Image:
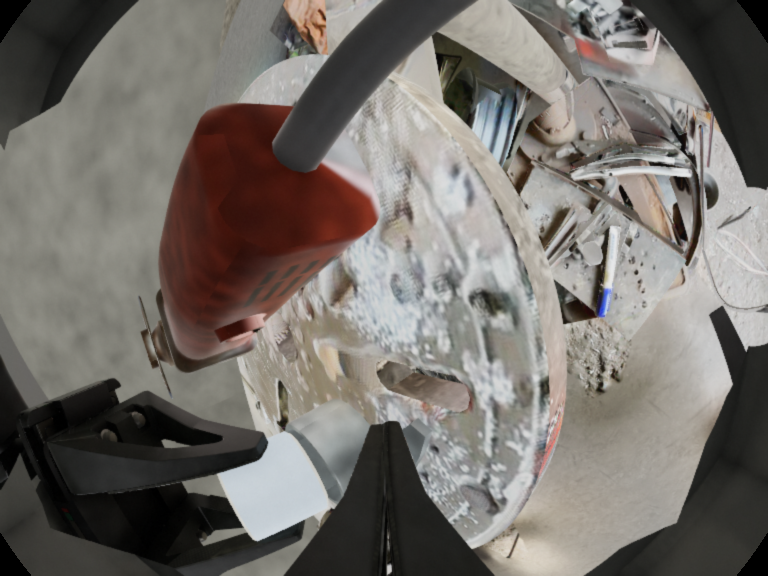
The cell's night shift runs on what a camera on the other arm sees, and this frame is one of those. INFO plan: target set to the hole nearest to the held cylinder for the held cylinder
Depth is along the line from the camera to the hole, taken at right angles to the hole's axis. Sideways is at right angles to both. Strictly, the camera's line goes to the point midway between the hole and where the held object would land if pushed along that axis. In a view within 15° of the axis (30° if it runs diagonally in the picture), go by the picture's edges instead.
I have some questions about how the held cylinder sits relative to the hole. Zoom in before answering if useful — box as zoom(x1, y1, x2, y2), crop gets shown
zoom(190, 360, 380, 550)
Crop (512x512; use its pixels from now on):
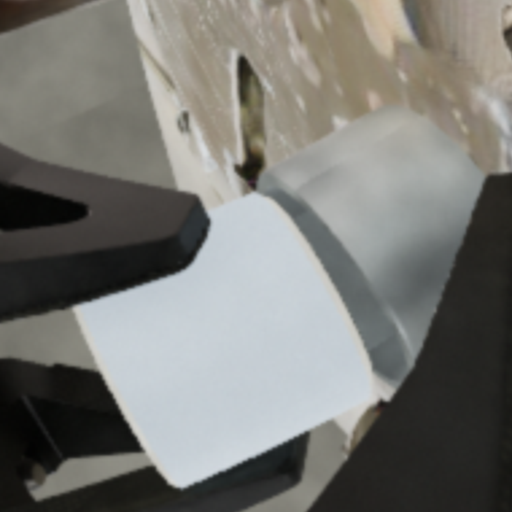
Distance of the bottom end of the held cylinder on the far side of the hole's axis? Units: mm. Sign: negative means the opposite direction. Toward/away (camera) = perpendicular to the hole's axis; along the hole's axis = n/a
-0.5
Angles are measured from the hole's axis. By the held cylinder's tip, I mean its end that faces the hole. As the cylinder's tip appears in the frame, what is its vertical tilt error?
Tip tilted down
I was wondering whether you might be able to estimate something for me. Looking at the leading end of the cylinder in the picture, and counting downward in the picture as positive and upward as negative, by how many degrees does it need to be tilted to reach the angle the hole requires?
-6°
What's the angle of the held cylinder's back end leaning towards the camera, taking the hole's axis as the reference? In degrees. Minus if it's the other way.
-2
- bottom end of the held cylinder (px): (315, 293)
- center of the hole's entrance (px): (331, 287)
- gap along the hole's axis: 2.7 mm
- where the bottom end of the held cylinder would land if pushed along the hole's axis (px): (330, 284)
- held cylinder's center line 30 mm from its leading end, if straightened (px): (139, 393)
